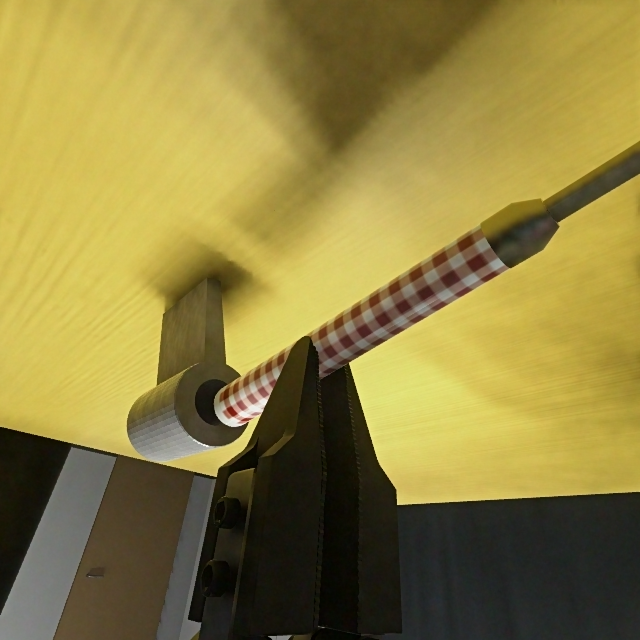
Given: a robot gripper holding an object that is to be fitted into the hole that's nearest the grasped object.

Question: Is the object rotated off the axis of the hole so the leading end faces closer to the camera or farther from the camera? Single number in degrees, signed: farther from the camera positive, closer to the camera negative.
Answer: -1
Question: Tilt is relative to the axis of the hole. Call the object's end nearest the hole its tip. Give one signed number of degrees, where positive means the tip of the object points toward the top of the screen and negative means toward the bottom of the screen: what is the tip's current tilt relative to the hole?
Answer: -7
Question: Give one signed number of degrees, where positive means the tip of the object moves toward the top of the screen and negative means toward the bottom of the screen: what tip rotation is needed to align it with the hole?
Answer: 7
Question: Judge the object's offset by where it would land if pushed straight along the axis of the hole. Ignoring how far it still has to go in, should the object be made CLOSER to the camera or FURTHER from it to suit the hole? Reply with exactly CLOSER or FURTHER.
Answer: FURTHER
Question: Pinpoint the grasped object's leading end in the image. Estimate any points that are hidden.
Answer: [229, 408]
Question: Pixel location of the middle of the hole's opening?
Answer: [216, 401]
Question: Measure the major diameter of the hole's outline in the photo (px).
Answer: 47
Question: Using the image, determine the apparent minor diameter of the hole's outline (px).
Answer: 41
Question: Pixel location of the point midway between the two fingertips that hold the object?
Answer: [321, 341]
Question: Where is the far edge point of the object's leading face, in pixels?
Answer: [245, 401]
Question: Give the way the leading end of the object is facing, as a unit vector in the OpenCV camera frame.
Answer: [-0.66, 0.46, 0.59]
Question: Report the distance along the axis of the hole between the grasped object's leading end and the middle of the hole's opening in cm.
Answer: 1.2 cm
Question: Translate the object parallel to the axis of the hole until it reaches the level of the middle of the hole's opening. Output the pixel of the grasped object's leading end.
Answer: [211, 415]
